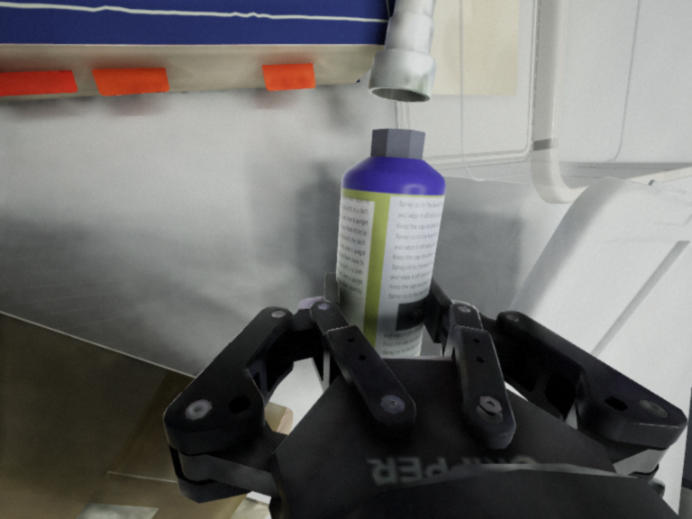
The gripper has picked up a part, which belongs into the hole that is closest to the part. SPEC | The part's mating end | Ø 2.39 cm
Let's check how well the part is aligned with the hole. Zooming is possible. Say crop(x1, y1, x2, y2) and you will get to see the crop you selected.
crop(230, 0, 580, 350)
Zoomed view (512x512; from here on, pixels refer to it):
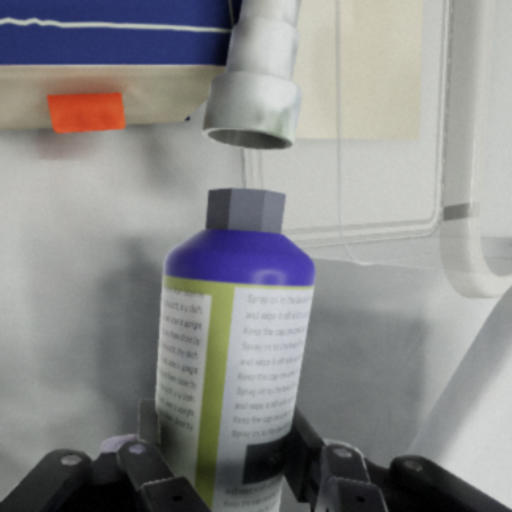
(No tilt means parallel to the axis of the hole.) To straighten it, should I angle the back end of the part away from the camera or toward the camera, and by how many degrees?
Away from the camera, 2 degrees
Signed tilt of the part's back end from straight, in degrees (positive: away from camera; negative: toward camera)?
-2°
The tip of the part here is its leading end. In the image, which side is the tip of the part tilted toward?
Left
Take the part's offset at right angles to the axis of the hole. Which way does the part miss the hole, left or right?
right
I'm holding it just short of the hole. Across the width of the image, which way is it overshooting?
To the right.
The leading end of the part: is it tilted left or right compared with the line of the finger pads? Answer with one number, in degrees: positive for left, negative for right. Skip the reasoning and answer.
-1
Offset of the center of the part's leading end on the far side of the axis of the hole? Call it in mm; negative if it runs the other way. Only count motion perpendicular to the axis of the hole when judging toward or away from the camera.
-14.1
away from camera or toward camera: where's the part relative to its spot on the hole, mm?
toward camera, 14.1 mm
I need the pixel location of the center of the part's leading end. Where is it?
(246, 193)
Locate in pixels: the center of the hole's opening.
(246, 139)
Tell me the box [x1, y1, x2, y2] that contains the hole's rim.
[207, 129, 287, 148]
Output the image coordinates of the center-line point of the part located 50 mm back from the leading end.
(229, 346)
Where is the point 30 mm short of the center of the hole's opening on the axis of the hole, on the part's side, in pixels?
(230, 232)
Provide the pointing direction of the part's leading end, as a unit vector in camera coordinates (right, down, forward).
[0.06, -0.95, -0.30]
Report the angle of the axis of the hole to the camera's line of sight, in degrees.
80°
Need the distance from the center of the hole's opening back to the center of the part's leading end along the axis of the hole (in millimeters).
17.8 mm
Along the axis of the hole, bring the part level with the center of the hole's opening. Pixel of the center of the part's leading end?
(257, 131)
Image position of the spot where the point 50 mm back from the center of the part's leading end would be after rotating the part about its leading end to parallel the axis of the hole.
(218, 343)
